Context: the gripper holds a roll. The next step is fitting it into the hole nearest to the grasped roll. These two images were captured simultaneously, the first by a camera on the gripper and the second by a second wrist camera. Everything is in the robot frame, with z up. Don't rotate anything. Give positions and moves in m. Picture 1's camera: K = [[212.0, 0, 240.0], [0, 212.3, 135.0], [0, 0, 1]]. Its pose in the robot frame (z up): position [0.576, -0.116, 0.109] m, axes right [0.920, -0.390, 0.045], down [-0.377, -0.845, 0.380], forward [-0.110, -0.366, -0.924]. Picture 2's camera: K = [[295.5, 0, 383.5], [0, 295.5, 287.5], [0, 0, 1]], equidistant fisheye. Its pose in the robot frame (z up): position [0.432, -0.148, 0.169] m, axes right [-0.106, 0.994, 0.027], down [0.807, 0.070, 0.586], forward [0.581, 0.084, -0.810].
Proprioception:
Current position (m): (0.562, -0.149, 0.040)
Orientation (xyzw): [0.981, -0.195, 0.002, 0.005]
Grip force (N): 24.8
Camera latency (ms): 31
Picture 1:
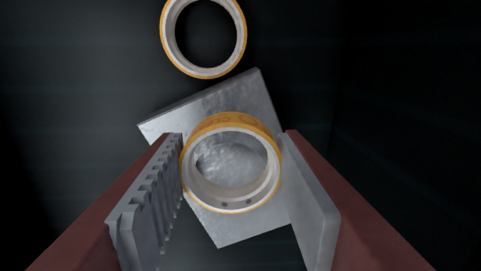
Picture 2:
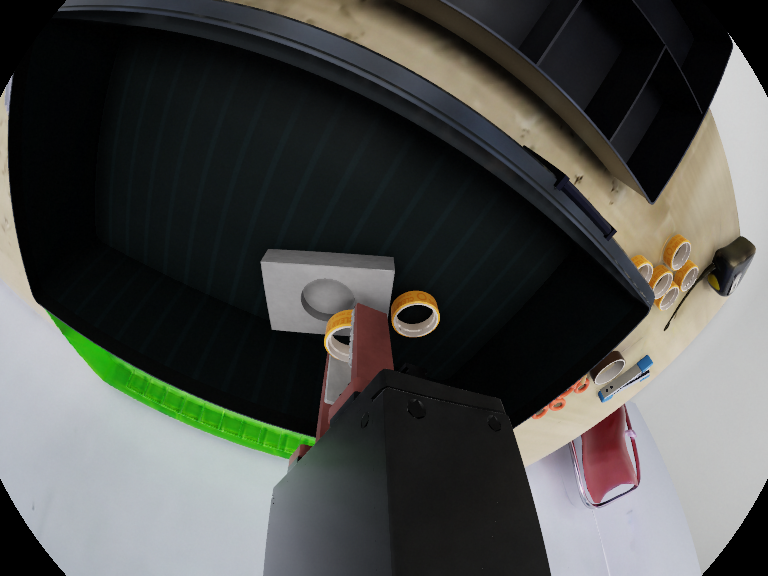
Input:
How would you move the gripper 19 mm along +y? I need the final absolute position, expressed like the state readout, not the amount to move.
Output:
(0.562, -0.130, 0.040)
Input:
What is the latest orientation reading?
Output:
[0.981, -0.195, 0.002, 0.005]
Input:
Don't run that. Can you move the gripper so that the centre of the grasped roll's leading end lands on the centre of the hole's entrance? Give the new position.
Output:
(0.554, -0.167, 0.024)
